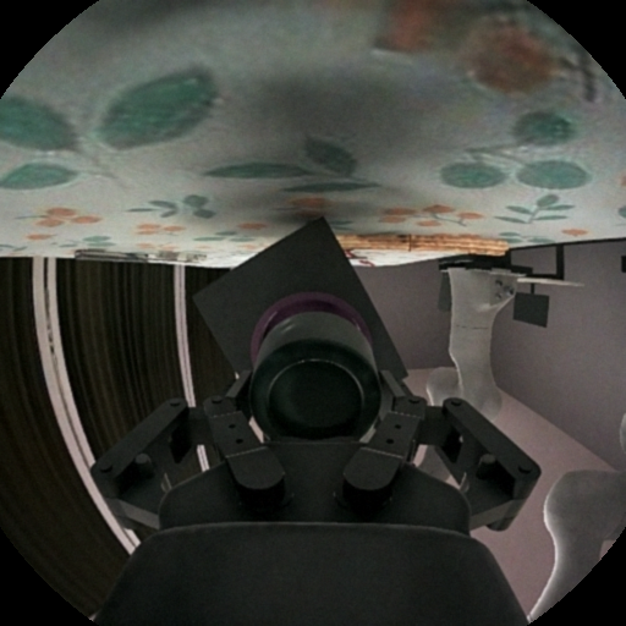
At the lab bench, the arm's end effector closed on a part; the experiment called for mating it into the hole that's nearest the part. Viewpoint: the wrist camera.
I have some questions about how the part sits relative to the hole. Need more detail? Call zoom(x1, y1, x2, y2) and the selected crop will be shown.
zoom(220, 260, 410, 450)
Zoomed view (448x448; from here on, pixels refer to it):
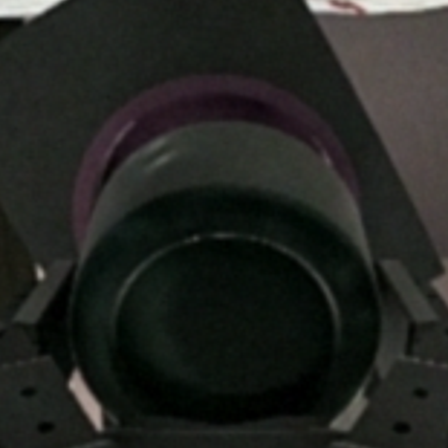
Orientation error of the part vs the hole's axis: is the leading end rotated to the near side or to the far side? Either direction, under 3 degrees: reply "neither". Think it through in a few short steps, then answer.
Leading end at [225, 260]
50 mm back along its center line: [225, 346]
If it were straight, that would be at [222, 344]
The difference has a component of 1.5 px to the far side
At about 4.33 px/mm, that's 1.5 / 4.33 = 0.3 mm
Its rear end leans asin(0.3 / 50) = 0° that way
=> neither
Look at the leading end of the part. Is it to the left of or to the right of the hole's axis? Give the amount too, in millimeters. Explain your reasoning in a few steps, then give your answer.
Leading end at [225, 260], hole at [215, 221]
Gap along the axis ≈ 22.8 mm
Pushed straight in, it lands at [226, 235]
Its miss has a component of 11.7 px right
Scale that way ≈ 3.22 px/mm
Offset = 11.7 / 3.22 = 3.6 mm
=> right, 3.6 mm
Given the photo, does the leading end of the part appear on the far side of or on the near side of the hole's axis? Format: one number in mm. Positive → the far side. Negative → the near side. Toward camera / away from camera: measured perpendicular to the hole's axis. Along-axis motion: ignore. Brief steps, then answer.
Leading end at [225, 260], hole at [215, 221]
Gap along the axis ≈ 22.8 mm
Pushed straight in, it lands at [226, 235]
Its miss has a component of 13.3 px to the far side
Scale that way ≈ 3.06 px/mm
Offset = 13.3 / 3.06 = 4.3 mm
=> 4.3
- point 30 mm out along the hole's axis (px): [212, 253]
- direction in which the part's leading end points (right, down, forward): [0.01, -0.14, 0.99]
